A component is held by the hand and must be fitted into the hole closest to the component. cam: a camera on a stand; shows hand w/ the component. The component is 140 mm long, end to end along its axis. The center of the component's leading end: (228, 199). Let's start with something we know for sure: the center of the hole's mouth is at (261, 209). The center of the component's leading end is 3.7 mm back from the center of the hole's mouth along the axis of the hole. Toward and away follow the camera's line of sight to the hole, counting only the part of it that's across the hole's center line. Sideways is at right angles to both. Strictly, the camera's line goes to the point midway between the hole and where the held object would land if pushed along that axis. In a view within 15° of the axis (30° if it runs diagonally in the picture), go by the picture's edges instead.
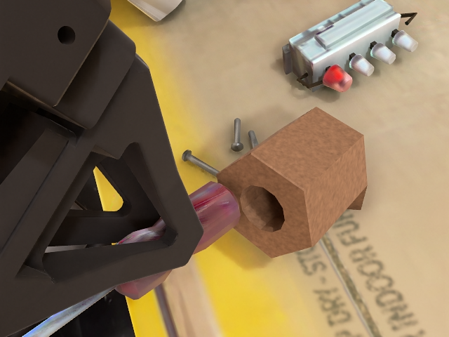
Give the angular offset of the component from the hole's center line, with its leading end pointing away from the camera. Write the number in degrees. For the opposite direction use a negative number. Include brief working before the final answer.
Leading end at (228, 199)
50 mm back along its center line: (127, 270)
If it were straight, that would be at (135, 271)
The difference has a component of 6.0 px away from the camera
At about 1.2 px/mm, that's 6.0 / 1.2 = 5.0 mm
Its back end leans asin(5.0 / 50) = 6° that way, so its leading end points towards the camera
Answer: -6
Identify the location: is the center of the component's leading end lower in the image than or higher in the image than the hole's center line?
Higher
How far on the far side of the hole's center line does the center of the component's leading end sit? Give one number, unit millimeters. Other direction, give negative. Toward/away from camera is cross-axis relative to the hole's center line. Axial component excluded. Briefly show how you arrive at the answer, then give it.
Leading end at (228, 199), hole at (261, 209)
Gap along the axis ≈ 3.7 mm
Pushed straight in, it lands at (233, 194)
Its miss has a component of 12.3 px away from the camera
Scale that way ≈ 1.58 px/mm
Offset = 12.3 / 1.58 = 7.8 mm
Answer: 7.8
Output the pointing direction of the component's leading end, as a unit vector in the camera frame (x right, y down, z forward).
[0.69, -0.45, 0.56]
